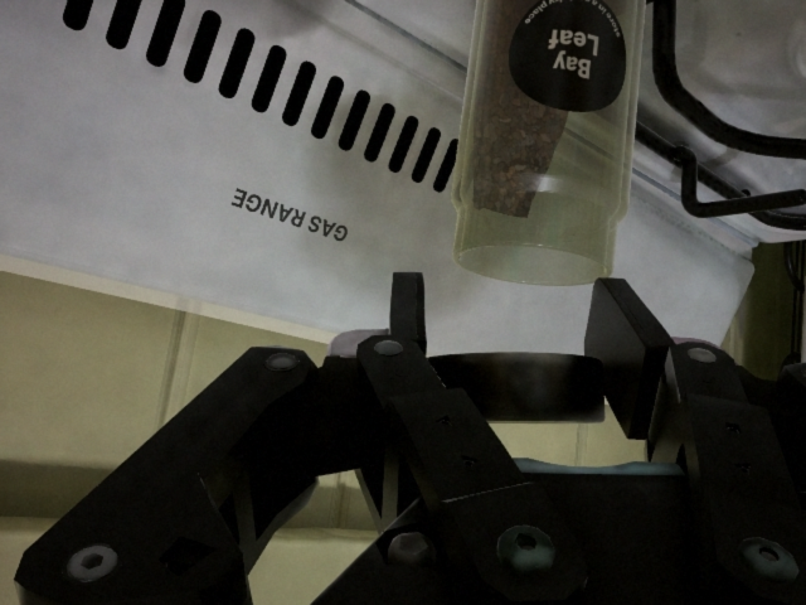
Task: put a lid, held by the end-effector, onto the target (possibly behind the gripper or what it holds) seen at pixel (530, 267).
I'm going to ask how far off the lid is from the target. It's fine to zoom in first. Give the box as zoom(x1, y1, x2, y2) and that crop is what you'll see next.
zoom(340, 140, 710, 510)
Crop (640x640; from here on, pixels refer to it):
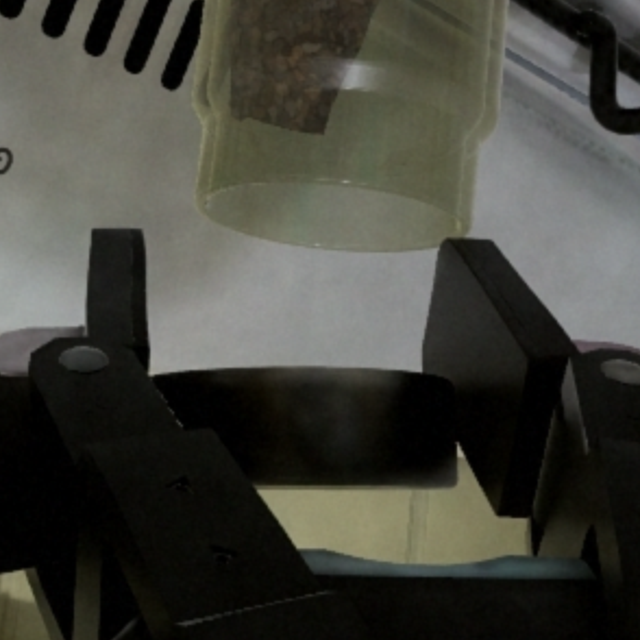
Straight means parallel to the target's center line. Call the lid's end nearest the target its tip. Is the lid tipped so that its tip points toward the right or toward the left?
Its tip points toward the left.
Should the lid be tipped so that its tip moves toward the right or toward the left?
Its tip should move toward the right.
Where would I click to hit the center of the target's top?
[329, 221]
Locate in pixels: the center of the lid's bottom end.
[288, 383]
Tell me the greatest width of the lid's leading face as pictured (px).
325 px
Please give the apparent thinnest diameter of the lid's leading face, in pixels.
32 px
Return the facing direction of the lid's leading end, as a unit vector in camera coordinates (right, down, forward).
[0.01, -0.98, 0.18]
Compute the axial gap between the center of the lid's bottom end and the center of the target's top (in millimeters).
23.1 mm
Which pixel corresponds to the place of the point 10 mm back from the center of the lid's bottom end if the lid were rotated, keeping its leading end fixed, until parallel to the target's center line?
[279, 456]
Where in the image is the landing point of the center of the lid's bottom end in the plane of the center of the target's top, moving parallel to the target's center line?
[306, 219]
